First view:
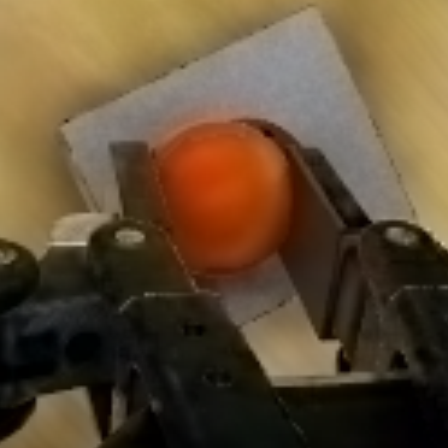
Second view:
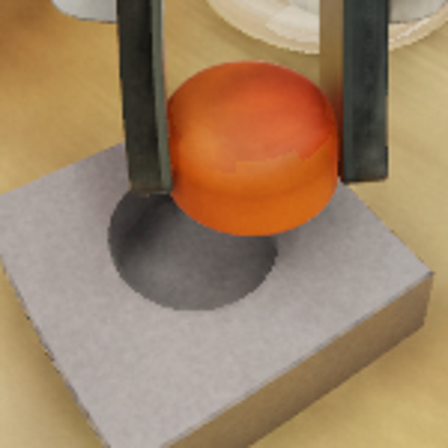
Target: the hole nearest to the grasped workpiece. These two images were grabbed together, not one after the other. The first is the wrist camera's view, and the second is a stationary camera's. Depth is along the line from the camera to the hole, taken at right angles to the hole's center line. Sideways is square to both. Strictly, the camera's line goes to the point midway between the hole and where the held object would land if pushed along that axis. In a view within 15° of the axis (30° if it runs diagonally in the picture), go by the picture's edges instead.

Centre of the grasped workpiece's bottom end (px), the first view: [209, 195]
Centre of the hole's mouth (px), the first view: [248, 189]
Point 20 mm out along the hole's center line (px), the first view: [273, 186]
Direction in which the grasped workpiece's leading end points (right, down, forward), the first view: [-0.05, 0.03, 1.00]
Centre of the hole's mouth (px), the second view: [192, 234]
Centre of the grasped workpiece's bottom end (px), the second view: [252, 172]
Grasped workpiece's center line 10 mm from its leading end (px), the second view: [249, 126]
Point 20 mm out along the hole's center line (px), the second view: [182, 158]
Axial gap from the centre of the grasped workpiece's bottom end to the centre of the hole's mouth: 13.8 mm
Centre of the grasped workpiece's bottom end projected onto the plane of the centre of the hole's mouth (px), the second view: [254, 222]
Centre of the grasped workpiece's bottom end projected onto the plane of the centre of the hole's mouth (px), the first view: [195, 196]
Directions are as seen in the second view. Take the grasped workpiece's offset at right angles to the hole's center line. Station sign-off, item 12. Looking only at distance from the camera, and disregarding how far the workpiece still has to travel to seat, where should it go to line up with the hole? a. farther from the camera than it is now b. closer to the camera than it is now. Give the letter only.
b
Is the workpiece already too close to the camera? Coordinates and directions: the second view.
No
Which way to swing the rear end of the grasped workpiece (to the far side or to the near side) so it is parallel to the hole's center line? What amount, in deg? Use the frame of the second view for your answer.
6° to the near side
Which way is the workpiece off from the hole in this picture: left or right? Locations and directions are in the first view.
left
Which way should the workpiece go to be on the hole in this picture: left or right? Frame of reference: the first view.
right
